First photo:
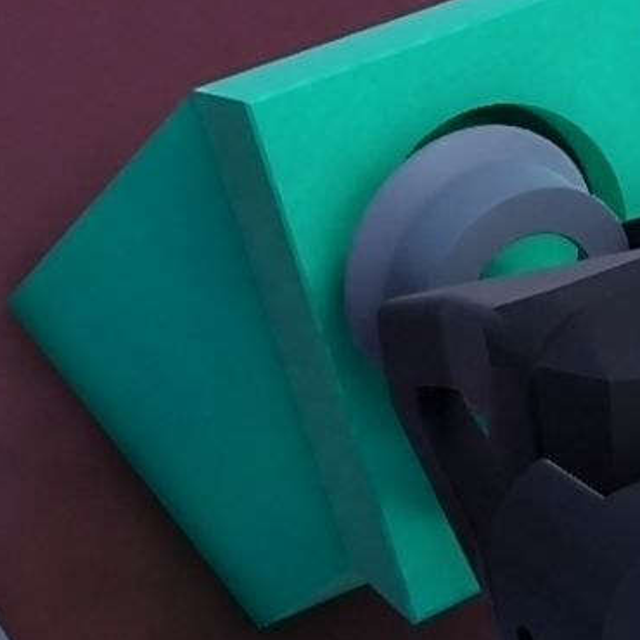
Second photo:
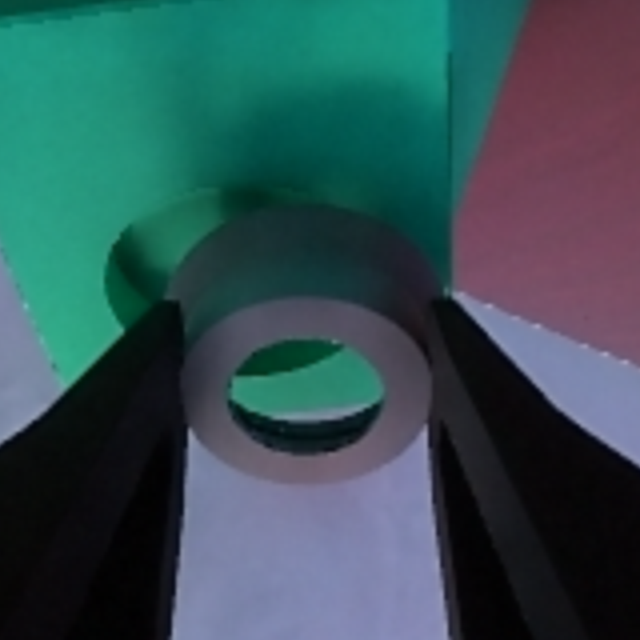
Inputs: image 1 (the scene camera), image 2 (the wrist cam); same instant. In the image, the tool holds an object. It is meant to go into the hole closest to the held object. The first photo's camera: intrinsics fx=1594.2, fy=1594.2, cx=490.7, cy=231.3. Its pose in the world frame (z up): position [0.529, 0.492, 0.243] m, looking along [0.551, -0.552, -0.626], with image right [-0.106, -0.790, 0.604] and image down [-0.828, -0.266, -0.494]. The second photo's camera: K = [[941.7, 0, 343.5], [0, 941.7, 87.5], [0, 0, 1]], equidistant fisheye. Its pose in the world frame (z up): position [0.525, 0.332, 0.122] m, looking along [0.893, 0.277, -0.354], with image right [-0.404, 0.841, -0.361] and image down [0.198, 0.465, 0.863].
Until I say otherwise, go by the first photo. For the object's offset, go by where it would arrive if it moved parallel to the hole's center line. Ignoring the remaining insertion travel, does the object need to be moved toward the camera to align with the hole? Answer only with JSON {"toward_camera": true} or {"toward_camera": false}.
{"toward_camera": false}
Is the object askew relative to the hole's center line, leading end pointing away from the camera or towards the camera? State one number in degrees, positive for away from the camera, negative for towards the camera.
-10
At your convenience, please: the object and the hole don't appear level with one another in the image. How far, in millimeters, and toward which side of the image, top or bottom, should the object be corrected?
Toward the top, 4 mm
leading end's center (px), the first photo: (472, 262)
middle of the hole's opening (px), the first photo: (505, 244)
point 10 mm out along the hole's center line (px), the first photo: (538, 255)
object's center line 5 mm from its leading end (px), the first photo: (491, 276)
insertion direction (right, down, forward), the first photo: [-0.43, -0.14, 0.89]
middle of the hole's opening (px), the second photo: (245, 290)
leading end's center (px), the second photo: (305, 325)
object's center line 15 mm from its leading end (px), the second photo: (306, 398)
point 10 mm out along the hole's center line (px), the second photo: (246, 346)
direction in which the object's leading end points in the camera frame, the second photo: [-0.03, -0.38, 0.92]
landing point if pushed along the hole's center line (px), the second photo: (303, 291)
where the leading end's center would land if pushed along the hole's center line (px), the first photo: (452, 255)
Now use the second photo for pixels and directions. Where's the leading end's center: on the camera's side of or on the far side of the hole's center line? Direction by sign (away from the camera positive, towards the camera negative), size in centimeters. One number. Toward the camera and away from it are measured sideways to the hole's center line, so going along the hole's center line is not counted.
0.1
